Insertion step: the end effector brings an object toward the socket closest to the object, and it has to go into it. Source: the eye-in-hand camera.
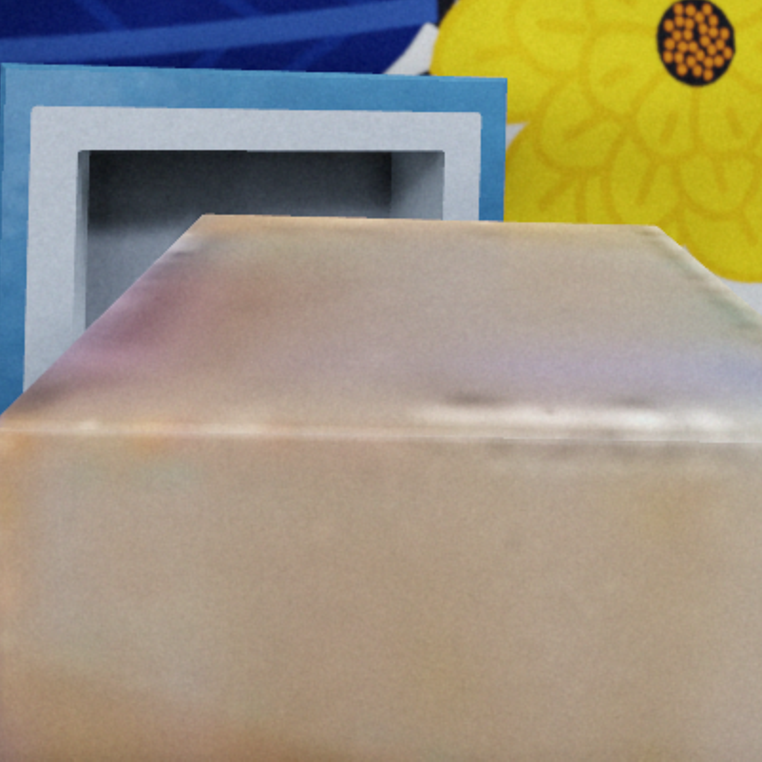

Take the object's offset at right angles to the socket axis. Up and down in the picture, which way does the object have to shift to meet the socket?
Up
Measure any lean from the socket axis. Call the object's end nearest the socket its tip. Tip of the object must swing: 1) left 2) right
1
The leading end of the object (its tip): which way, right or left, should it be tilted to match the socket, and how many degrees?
Left, 17°
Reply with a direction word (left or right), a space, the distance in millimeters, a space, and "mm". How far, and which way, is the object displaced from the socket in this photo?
right 15.6 mm
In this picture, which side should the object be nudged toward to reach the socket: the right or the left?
It should be nudged toward the left.
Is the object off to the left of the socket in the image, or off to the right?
It's off to the right.
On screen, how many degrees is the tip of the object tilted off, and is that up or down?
4°, up
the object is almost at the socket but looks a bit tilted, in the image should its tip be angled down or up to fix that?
its tip should be angled down.
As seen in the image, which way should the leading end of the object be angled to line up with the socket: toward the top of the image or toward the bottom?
bottom
